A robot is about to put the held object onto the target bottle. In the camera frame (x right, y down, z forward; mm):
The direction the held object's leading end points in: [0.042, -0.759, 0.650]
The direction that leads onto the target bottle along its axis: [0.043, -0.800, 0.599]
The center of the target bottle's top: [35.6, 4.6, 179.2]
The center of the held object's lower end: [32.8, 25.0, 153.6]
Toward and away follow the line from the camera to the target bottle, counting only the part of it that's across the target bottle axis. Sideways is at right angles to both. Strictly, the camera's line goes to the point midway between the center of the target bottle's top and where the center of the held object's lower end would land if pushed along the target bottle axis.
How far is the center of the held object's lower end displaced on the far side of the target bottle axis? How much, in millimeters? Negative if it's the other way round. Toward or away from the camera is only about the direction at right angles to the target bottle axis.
-8.5
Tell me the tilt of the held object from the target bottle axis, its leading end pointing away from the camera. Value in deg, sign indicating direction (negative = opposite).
3.7
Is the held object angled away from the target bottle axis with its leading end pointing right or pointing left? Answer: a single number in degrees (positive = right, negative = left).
-0.8
